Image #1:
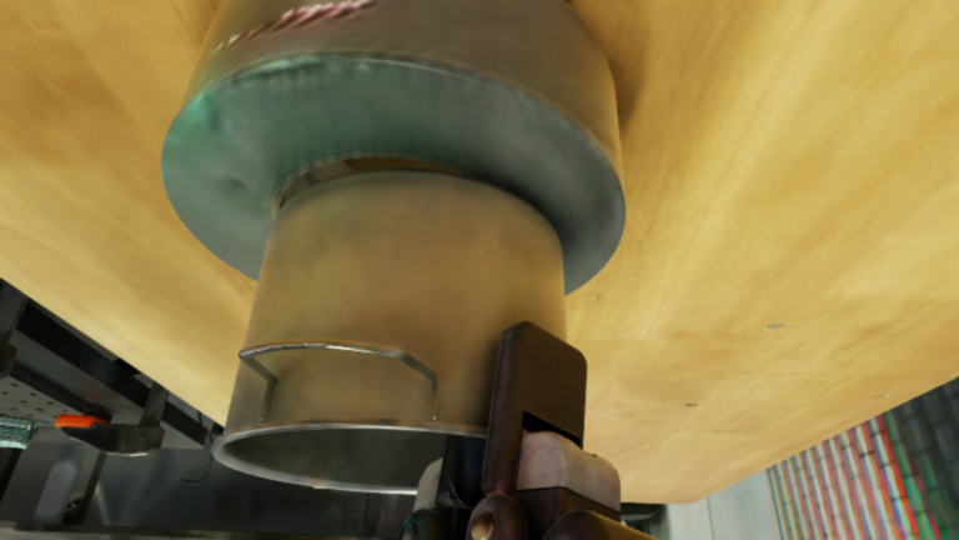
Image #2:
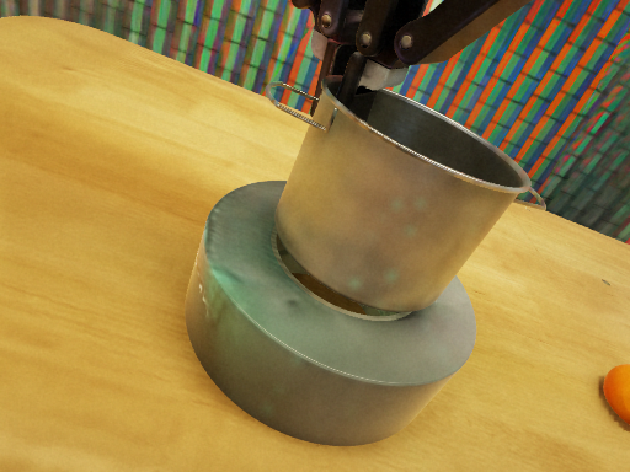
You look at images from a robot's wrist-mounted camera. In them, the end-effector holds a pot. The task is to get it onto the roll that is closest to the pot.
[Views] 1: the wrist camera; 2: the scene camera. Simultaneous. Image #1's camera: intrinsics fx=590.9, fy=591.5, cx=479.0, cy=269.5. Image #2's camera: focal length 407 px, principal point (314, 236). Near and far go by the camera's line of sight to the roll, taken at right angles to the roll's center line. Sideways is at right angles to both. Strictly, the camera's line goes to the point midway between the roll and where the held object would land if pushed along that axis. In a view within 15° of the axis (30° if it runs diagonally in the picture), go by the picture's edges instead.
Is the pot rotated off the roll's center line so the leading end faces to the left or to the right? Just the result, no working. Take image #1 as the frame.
left
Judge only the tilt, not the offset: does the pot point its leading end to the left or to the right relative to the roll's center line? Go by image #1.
left
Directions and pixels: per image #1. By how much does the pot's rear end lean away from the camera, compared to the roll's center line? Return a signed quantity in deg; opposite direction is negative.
+1
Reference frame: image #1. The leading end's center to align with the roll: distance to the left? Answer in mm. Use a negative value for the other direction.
+6.5
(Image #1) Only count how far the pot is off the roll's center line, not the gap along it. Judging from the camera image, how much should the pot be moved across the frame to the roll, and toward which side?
6.5 mm toward the left
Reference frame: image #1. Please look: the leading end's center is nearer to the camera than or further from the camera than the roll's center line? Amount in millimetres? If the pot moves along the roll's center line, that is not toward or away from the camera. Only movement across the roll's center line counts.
further, 2.4 mm
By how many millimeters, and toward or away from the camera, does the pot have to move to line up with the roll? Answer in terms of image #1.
2.4 mm toward the camera.
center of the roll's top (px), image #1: (400, 234)
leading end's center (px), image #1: (419, 249)
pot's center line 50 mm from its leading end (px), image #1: (407, 403)
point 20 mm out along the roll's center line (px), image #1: (393, 289)
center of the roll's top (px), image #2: (348, 258)
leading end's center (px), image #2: (357, 248)
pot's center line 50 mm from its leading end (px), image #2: (405, 163)
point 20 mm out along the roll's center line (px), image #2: (365, 226)
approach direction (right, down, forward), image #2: [-0.36, 0.77, 0.53]
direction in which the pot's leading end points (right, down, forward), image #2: [-0.38, 0.78, 0.50]
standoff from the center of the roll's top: 3.3 mm
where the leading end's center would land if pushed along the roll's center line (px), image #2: (354, 253)
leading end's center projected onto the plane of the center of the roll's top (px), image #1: (420, 240)
